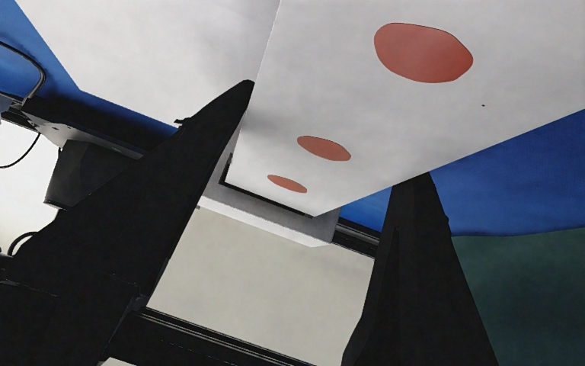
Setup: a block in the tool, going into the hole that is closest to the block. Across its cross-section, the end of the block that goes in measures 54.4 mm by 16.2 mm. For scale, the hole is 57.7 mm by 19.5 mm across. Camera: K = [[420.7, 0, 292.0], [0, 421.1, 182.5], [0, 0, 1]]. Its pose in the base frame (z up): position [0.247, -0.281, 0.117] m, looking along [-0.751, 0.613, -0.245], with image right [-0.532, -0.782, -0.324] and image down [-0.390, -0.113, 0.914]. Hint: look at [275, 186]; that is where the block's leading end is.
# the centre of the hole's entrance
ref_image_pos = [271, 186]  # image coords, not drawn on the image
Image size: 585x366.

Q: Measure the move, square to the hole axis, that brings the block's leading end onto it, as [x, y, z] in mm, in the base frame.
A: [1.2, 1.1, -0.6]

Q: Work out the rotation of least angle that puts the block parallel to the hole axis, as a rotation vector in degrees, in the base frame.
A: [0, 0, 0]

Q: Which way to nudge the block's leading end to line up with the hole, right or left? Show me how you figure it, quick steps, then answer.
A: Leading end at [275, 186], hole at [271, 186]
Gap along the axis ≈ 5.3 mm
Pushed straight in, it lands at [273, 188]
Its miss has a component of 2.4 px right
Scale that way ≈ 1.71 px/mm
Offset = 2.4 / 1.71 = 1.4 mm
Answer: left

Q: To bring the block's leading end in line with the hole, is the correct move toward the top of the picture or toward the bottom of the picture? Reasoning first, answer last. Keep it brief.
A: Leading end at [275, 186], hole at [271, 186]
Gap along the axis ≈ 5.3 mm
Pushed straight in, it lands at [273, 188]
Its miss has a component of 1.9 px toward the bottom of the picture
Scale that way ≈ 1.71 px/mm
Offset = 1.9 / 1.71 = 1.1 mm
Answer: up

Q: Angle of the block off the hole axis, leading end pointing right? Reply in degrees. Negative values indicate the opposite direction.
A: 0
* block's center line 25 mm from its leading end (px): [283, 177]
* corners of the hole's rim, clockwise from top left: [230, 152], [322, 188], [312, 219], [217, 183]
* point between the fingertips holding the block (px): [337, 114]
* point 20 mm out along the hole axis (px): [277, 179]
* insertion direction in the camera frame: [-0.21, 0.18, 0.96]
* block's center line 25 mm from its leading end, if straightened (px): [283, 177]
